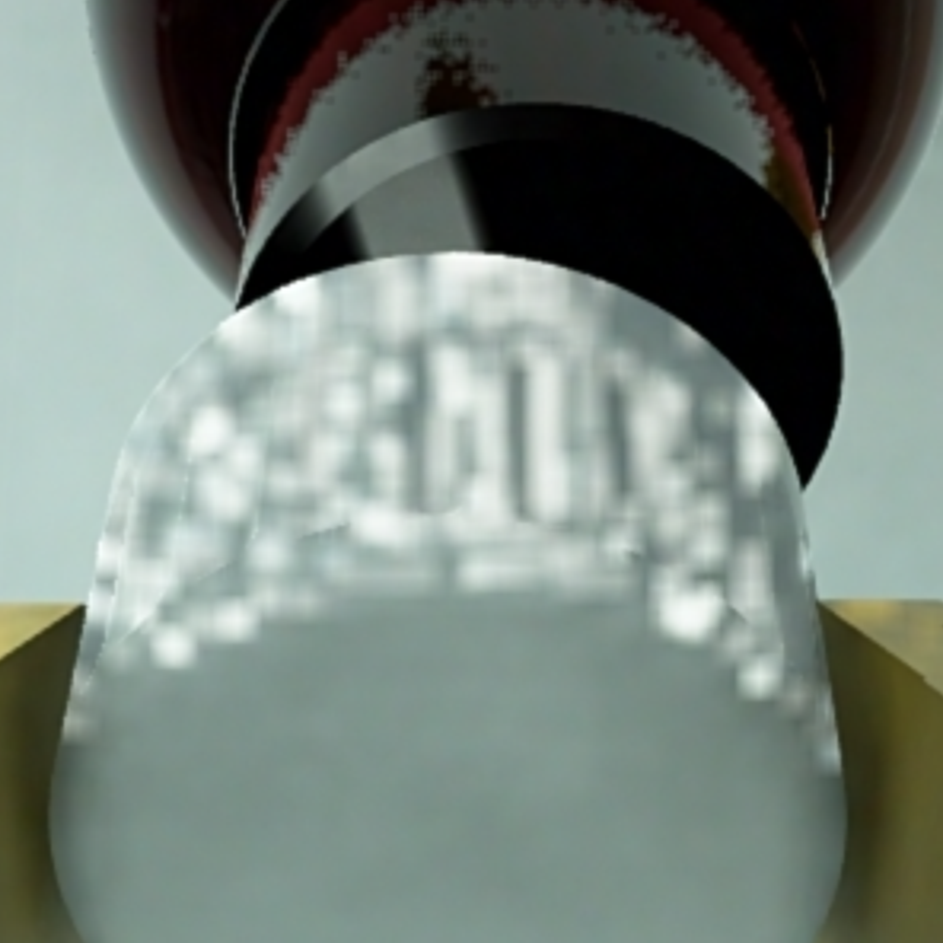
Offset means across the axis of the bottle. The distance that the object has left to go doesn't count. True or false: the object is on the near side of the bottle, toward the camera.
False
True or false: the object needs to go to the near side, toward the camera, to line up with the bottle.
True
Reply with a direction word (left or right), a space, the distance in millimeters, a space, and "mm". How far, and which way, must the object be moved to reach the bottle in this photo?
right 3 mm
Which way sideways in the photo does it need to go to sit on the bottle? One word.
right
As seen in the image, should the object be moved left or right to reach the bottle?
Right
